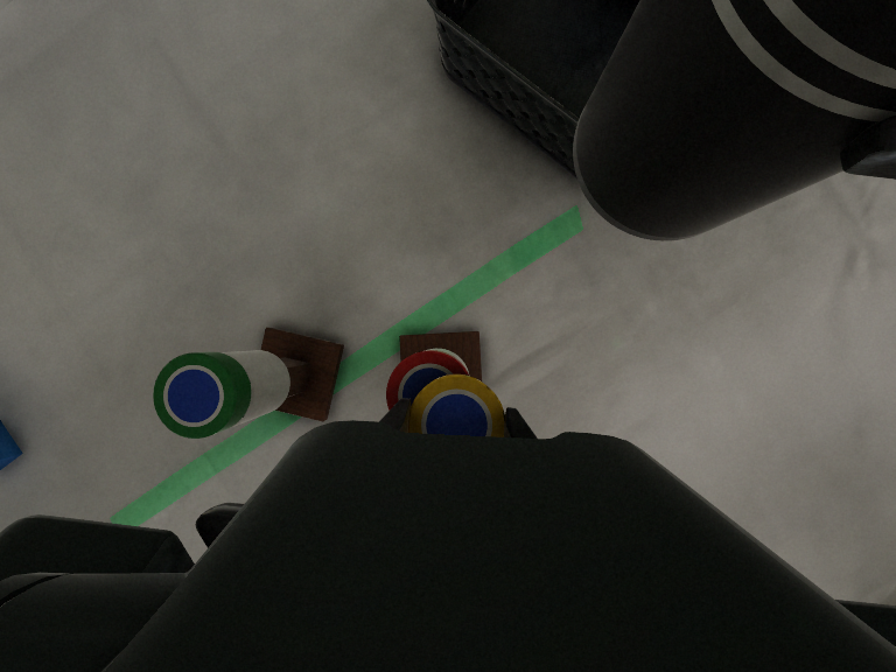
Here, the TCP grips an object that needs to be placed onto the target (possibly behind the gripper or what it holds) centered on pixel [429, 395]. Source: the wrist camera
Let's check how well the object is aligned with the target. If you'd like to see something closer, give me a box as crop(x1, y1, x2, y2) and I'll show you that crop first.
crop(340, 240, 600, 500)
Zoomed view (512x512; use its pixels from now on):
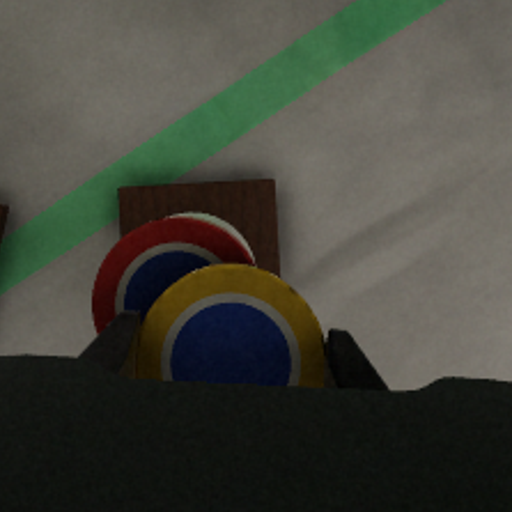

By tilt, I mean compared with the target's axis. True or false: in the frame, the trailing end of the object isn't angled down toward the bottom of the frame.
True

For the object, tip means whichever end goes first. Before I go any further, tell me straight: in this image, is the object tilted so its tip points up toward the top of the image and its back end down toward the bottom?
No

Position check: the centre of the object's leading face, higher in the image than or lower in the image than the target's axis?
Lower
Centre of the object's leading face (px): (230, 352)
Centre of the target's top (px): (177, 304)
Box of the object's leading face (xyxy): [142, 263, 319, 443]
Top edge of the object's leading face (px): (230, 263)
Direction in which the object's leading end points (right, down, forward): [0.02, 0.07, 1.00]
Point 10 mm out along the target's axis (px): (173, 312)
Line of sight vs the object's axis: 9°

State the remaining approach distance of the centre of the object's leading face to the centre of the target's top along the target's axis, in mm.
Can't tell exactly from nearly end-on: roughly 0 to 13 mm. A side view would settle it.
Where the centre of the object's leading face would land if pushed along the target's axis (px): (230, 349)
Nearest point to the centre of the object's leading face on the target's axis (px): (176, 307)
